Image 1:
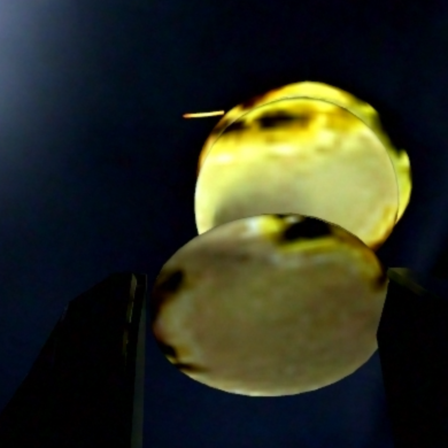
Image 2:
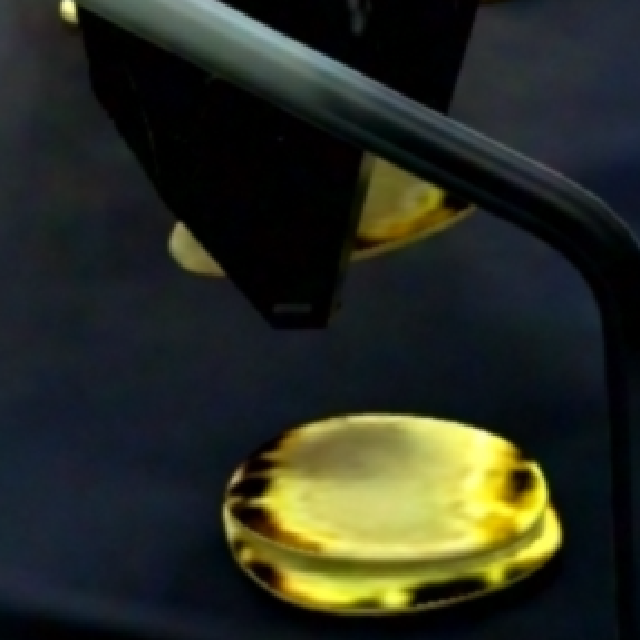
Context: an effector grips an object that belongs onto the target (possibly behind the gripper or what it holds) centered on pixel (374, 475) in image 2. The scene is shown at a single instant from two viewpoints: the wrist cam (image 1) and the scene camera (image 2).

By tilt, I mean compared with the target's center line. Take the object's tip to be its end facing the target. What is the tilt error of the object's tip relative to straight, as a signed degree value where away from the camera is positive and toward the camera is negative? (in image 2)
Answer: -3°

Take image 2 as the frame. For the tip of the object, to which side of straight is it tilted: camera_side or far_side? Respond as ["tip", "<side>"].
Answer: ["tip", "camera_side"]

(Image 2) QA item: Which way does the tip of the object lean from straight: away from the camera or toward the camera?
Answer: The tip leans 3° toward the camera.

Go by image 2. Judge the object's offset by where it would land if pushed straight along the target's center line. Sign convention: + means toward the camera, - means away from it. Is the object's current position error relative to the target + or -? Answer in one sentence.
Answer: The error is -.

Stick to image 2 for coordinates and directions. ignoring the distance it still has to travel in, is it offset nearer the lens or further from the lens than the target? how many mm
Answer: further from the lens, 5 mm

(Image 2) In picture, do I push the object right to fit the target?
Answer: Yes

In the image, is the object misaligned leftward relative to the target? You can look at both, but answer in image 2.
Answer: Yes

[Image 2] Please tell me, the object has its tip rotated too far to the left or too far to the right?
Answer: Too far to the right.

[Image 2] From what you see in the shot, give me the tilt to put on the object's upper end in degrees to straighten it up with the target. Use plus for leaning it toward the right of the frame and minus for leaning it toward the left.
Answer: 11°

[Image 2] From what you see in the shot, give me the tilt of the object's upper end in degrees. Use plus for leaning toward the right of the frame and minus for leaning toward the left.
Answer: -11°
